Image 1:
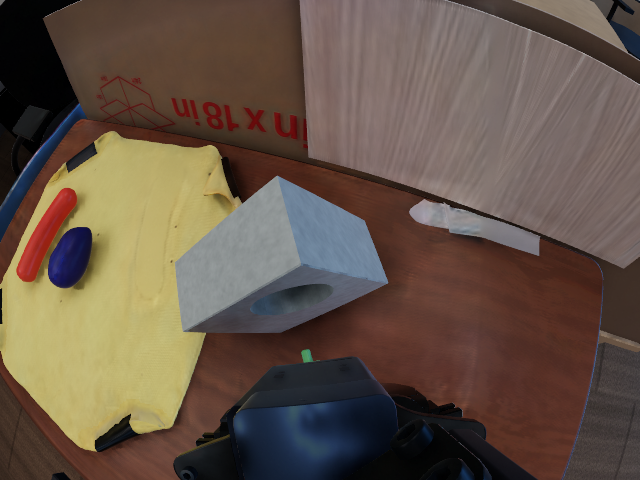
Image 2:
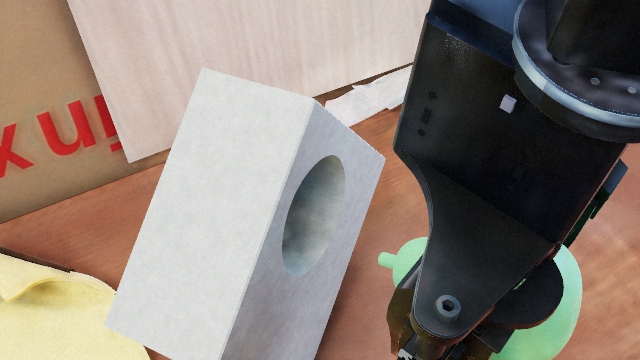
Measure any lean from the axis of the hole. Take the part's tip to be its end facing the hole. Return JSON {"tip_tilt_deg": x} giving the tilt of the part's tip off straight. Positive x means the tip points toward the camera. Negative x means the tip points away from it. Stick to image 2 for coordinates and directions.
{"tip_tilt_deg": -5}

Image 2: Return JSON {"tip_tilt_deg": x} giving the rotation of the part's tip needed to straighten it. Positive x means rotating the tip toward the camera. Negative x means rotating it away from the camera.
{"tip_tilt_deg": 5}

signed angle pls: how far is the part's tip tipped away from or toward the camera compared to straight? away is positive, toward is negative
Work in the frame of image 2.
+5°

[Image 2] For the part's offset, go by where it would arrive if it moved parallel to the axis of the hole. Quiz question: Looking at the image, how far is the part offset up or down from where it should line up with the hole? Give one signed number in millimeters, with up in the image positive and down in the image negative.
-5.6 mm

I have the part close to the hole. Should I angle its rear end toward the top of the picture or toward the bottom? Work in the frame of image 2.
Bottom

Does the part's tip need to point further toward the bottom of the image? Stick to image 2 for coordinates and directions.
No

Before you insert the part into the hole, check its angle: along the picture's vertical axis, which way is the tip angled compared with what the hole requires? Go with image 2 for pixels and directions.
Down

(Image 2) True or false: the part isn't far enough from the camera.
False

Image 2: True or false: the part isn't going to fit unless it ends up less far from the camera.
True
